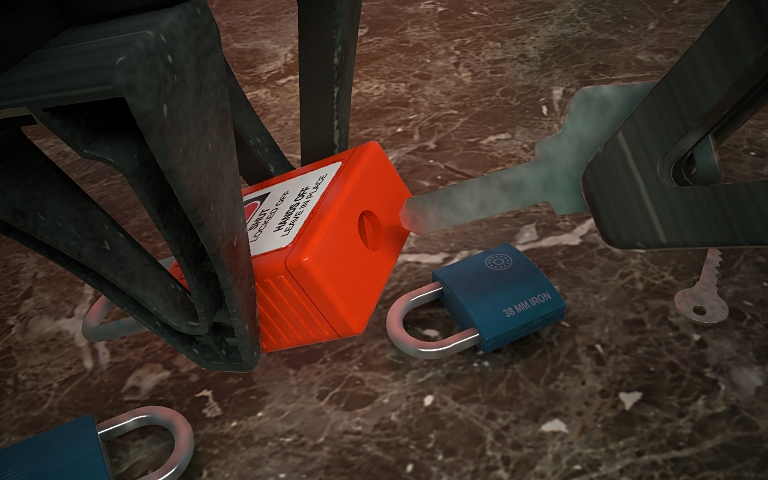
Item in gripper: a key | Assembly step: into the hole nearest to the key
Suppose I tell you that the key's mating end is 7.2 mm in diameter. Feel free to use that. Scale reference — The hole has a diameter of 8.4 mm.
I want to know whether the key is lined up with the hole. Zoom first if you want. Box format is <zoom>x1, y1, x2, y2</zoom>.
<zoom>260, 70, 550, 360</zoom>
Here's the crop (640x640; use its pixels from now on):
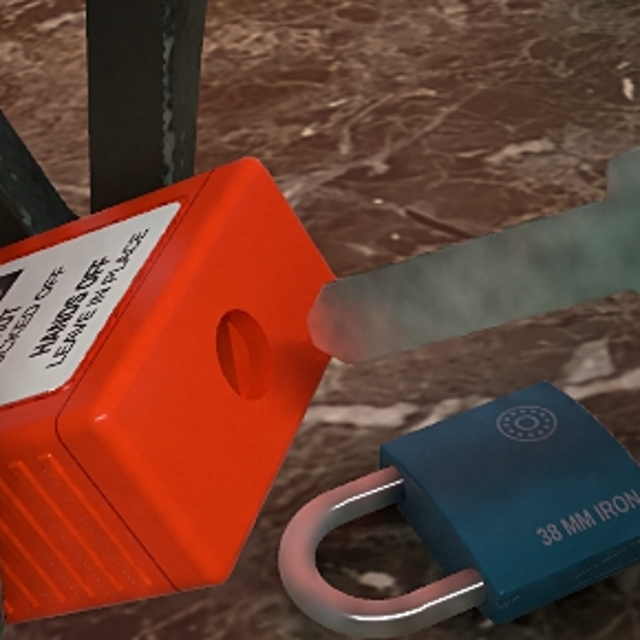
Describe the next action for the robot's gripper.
Shift the key 1.6 mm away from the camera. Then guide it straight in.
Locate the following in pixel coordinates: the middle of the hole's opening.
[245, 354]
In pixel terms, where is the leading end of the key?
[314, 330]
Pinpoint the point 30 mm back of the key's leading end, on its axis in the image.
[639, 236]
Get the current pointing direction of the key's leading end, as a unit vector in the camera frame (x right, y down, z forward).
[-0.80, 0.22, 0.56]
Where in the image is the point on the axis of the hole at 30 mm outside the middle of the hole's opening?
[546, 267]
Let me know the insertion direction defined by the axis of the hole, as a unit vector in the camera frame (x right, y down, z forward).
[-0.80, 0.22, 0.56]
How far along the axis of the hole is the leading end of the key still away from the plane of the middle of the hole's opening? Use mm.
8.7 mm
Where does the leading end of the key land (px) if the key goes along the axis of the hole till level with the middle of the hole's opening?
[234, 354]
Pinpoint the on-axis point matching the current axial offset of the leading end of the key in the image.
[324, 331]
